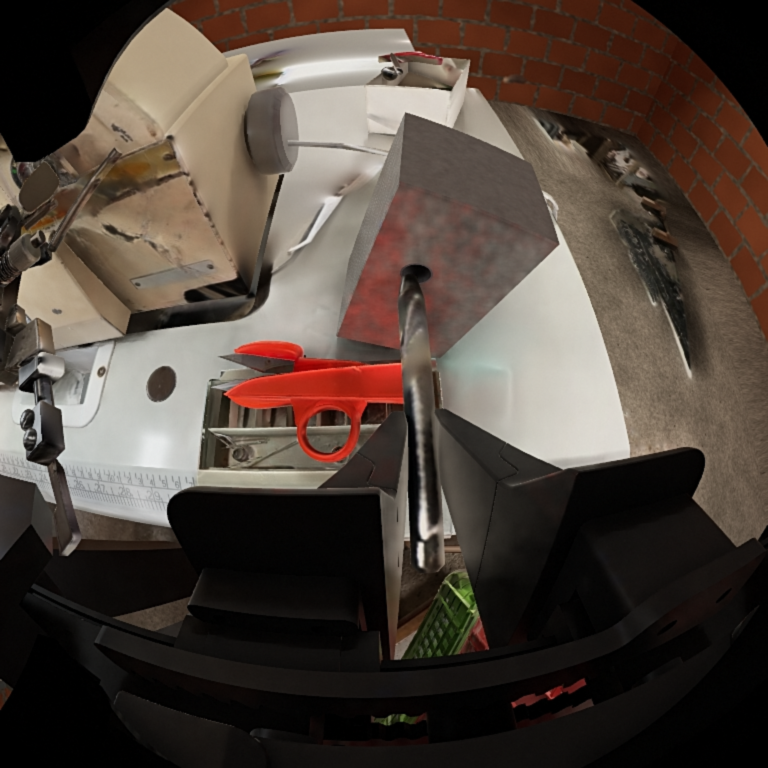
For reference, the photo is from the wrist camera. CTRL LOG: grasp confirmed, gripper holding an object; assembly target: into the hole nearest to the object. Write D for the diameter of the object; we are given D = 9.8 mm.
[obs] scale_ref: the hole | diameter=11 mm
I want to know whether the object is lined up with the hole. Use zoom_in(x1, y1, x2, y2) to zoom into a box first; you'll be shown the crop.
zoom_in(350, 230, 490, 370)
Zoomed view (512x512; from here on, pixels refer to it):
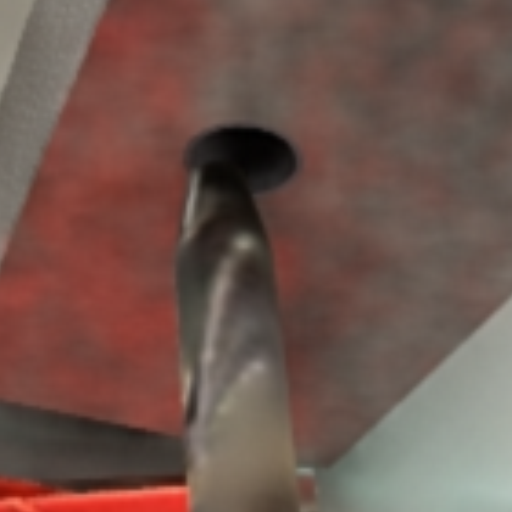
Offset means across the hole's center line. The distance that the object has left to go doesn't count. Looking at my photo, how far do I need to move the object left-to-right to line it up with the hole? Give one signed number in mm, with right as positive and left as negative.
+2.7 mm
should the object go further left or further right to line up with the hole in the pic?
further right
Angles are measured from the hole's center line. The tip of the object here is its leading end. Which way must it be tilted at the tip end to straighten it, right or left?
right
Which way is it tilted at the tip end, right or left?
left
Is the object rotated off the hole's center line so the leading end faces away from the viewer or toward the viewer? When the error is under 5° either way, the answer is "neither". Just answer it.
neither
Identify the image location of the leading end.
[216, 179]
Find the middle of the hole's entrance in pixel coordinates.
[243, 161]
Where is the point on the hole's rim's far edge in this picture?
[241, 194]
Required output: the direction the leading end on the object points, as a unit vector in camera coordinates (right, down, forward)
[-0.03, -0.93, 0.36]
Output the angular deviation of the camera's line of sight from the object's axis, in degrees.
52
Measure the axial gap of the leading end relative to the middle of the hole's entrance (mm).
2.3
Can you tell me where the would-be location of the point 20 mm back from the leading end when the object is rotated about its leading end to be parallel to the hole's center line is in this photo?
[208, 342]
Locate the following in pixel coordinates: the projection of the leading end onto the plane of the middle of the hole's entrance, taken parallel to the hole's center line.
[217, 162]
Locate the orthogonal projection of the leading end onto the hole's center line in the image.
[242, 178]
